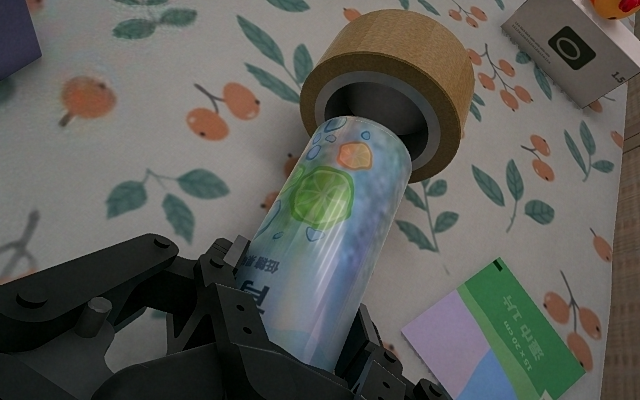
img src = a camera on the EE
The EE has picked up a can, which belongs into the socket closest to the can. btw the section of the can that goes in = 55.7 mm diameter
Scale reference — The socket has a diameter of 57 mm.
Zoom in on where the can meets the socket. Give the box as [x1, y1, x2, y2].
[140, 0, 520, 380]
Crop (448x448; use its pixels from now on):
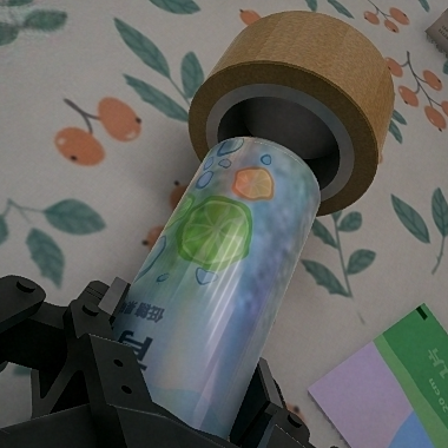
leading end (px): (264, 175)
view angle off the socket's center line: 44°
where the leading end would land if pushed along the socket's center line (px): (270, 165)
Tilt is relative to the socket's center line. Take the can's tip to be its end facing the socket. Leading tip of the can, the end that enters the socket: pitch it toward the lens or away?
Away
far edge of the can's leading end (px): (252, 202)
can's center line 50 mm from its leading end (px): (221, 266)
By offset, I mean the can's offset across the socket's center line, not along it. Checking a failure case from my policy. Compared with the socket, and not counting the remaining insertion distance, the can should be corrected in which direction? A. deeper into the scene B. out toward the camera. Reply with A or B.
B
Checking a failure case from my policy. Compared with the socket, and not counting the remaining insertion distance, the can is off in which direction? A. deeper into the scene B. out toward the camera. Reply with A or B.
A
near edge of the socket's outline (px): (298, 104)
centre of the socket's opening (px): (275, 151)
